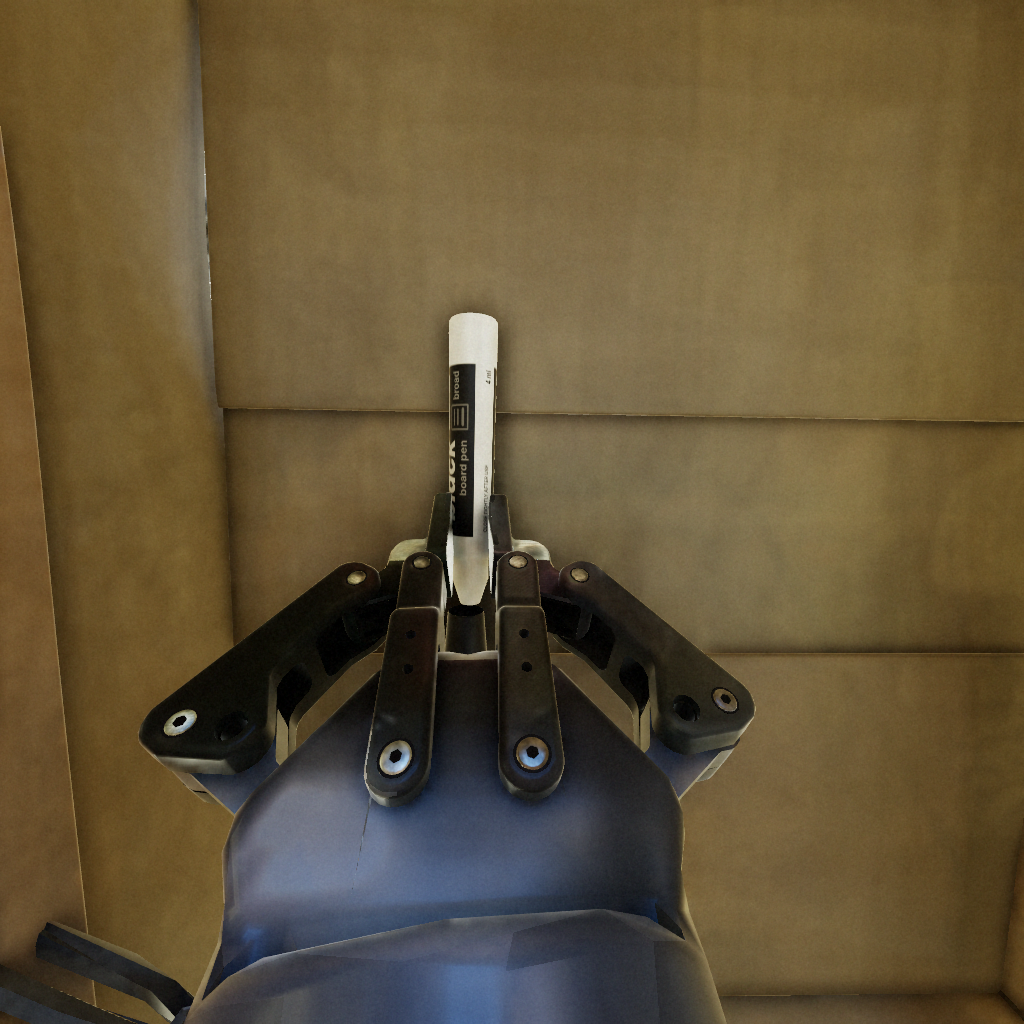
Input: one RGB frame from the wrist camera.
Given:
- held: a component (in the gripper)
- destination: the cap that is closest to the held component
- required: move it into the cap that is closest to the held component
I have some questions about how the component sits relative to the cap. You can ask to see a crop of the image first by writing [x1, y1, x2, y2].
[370, 460, 560, 650]
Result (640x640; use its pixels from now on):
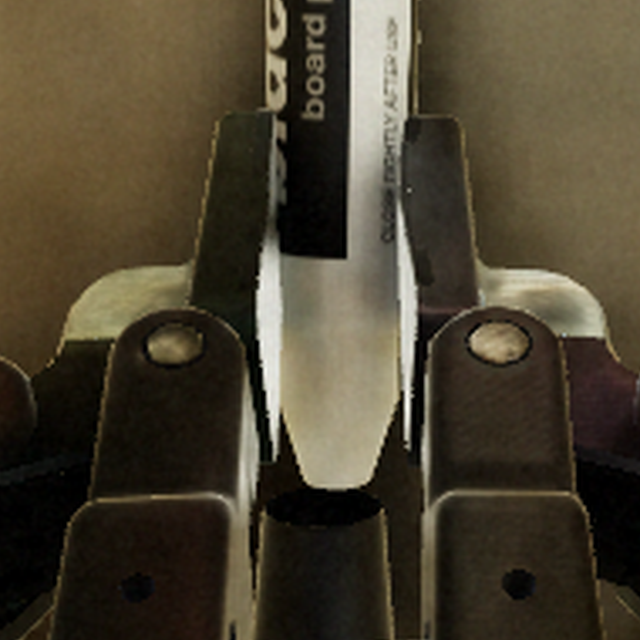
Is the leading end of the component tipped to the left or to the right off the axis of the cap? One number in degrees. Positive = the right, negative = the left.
0
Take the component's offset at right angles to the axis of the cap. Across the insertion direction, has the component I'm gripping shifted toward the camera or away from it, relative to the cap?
It has shifted toward the camera.
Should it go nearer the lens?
No
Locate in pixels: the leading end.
[337, 478]
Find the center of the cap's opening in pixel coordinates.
[323, 509]
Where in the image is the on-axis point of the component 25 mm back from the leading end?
[339, 275]
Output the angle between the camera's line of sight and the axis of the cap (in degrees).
71
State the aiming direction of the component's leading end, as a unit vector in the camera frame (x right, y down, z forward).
[-0.02, 0.99, 0.12]
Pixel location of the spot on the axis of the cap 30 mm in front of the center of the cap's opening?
[325, 269]
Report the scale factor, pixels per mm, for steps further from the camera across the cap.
2.8
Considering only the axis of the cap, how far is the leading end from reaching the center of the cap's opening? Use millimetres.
4.7 mm
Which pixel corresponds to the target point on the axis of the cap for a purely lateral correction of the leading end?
[323, 472]
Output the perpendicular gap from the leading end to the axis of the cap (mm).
2.9
